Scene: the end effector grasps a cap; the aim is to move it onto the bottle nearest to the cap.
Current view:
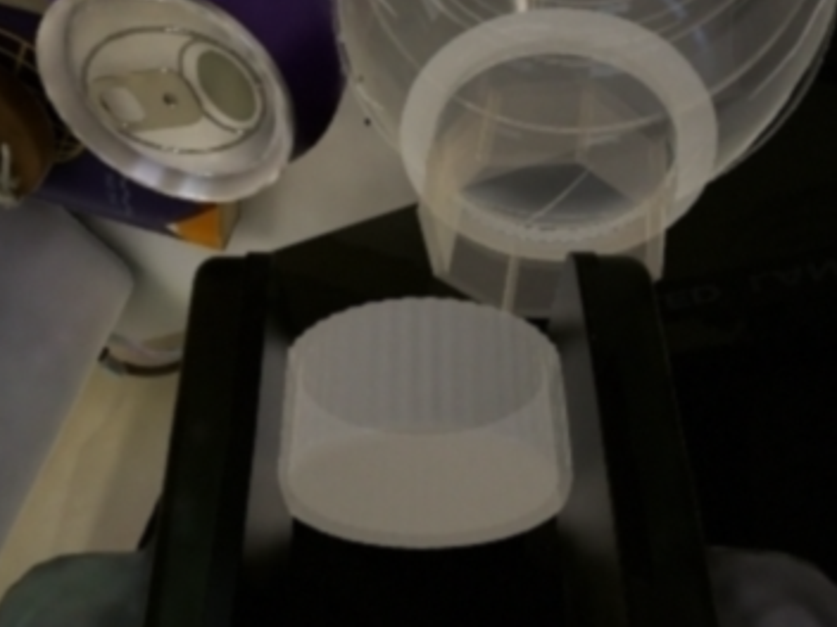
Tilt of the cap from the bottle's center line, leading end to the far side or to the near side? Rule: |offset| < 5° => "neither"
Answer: neither
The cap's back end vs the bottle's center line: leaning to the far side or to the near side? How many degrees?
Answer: far side, 1°
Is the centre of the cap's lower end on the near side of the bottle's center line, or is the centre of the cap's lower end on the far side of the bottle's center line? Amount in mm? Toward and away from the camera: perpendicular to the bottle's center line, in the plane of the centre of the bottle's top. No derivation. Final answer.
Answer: far side, 14.7 mm
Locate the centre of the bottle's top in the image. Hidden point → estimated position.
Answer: (540, 245)
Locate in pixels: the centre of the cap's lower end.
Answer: (421, 379)
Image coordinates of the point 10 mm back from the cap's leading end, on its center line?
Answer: (422, 467)
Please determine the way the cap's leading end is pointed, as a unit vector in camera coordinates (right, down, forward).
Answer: [0.01, -0.82, 0.57]
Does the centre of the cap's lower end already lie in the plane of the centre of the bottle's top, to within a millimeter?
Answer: no
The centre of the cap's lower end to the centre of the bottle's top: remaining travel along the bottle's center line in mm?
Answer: 7.9 mm
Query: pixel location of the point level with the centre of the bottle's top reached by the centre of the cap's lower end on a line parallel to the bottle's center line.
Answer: (434, 320)
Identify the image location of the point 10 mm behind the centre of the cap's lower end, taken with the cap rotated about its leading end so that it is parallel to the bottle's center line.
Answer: (403, 464)
